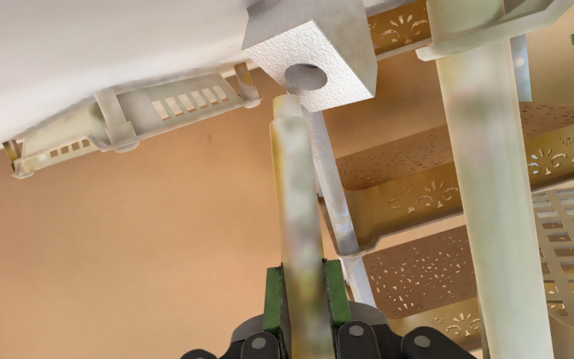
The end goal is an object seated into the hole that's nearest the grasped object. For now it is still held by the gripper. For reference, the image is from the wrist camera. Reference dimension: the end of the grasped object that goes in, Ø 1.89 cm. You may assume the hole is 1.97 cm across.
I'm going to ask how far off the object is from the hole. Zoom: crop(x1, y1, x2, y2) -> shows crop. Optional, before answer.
crop(180, 0, 400, 220)
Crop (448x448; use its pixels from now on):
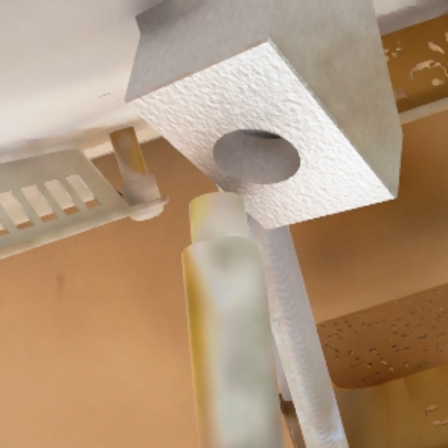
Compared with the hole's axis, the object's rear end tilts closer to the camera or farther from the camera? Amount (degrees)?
Farther, 9°
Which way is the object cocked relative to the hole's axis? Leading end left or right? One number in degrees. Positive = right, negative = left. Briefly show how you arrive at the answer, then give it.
Leading end at (216, 203)
50 mm back along its center line: (237, 410)
If it were straight, that would be at (179, 401)
The difference has a component of 59.6 px right
At about 4.51 px/mm, that's 59.6 / 4.51 = 13.2 mm
Its rear end leans asin(13.2 / 50) = 15° that way, so its leading end points left
So: -15
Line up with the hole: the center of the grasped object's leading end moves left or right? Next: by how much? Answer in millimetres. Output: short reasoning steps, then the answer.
Leading end at (216, 203), hole at (256, 158)
Gap along the axis ≈ 4.6 mm
Pushed straight in, it lands at (219, 187)
Its miss has a component of 31.0 px left
Scale that way ≈ 4.3 px/mm
Offset = 31.0 / 4.3 = 7.2 mm
So: Right, 7.2 mm
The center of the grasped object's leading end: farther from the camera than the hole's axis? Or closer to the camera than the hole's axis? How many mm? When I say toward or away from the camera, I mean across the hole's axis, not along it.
Farther, 13.9 mm
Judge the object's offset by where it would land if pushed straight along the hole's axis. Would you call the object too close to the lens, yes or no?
No
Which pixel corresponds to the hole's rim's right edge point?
(300, 166)
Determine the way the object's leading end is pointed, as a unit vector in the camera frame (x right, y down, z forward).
[-0.10, -0.98, 0.17]
